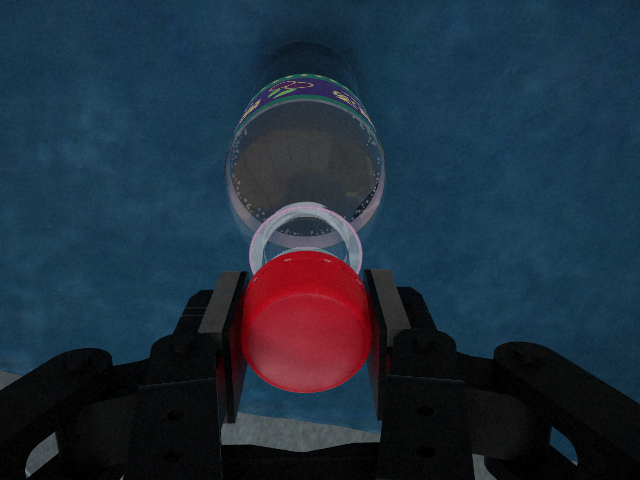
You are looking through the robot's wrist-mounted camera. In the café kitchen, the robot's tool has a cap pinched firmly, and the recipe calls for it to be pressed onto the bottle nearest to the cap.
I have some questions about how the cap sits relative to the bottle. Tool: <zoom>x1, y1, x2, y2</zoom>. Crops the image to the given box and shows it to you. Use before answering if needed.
<zoom>210, 180, 410, 380</zoom>
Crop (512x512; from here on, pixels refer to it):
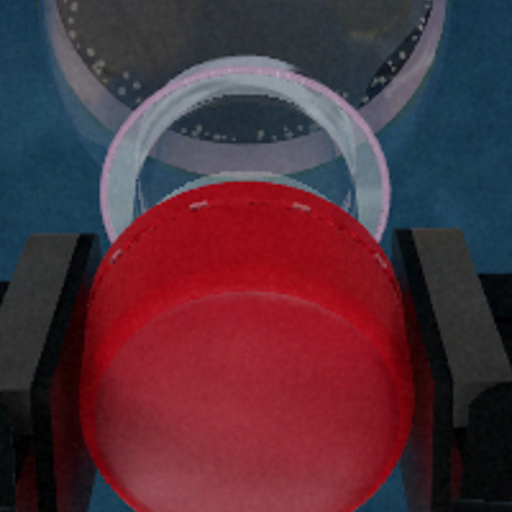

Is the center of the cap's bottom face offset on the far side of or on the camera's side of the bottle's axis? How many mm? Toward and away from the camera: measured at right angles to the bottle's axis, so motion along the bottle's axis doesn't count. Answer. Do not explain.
camera's side, 1.8 mm

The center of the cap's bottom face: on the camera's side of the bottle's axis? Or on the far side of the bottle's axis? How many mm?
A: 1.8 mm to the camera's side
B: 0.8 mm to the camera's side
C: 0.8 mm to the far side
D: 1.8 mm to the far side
A

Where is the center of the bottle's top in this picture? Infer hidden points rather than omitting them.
[245, 275]

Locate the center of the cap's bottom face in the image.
[245, 319]

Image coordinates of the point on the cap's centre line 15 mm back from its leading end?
[247, 409]

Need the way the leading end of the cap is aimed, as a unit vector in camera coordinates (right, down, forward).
[-0.03, -0.44, 0.90]

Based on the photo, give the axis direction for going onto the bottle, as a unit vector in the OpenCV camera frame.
[-0.02, -0.45, 0.89]

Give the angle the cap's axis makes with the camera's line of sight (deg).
32.1°

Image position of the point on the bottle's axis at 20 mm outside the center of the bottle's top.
[245, 387]

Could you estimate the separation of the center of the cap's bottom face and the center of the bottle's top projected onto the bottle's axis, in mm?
11.3 mm

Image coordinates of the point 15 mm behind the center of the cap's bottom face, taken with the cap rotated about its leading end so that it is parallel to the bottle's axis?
[245, 411]

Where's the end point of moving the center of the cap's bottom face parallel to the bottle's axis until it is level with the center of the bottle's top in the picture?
[245, 260]
